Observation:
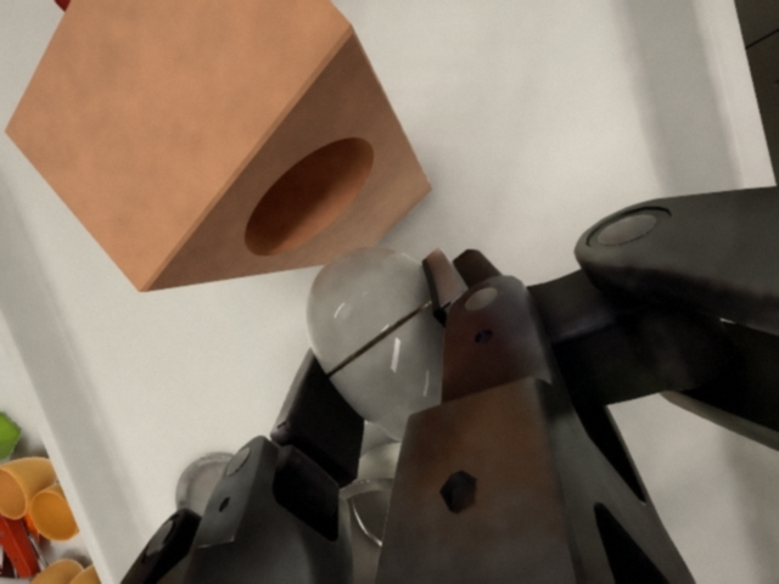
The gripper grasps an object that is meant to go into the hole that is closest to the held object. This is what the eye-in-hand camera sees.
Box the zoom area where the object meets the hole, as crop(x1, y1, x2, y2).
crop(170, 104, 650, 584)
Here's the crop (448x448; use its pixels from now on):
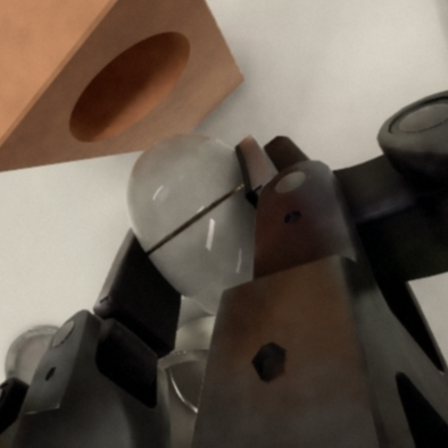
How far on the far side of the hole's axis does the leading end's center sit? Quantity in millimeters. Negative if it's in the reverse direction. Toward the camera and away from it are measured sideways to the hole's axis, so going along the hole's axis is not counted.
10
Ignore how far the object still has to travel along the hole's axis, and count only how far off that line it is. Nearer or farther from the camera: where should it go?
nearer
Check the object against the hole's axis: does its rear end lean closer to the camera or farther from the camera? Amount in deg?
3 degrees closer
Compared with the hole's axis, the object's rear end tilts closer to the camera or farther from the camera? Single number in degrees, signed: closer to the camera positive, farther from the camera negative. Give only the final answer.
3
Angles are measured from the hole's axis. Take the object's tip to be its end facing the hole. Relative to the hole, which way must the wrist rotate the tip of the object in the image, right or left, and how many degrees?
Left, 5 degrees
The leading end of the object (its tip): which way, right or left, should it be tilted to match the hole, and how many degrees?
Left, 5°
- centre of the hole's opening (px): [134, 93]
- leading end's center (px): [153, 146]
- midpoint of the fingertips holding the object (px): [205, 199]
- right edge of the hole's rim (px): [189, 46]
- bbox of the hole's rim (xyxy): [69, 32, 189, 142]
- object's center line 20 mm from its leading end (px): [191, 198]
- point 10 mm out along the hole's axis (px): [158, 120]
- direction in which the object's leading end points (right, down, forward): [-0.59, -0.80, 0.10]
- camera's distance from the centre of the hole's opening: 8.6 cm
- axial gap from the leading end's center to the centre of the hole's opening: 12 mm
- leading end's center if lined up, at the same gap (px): [163, 126]
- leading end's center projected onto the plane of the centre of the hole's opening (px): [128, 116]
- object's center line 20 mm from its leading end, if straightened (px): [196, 194]
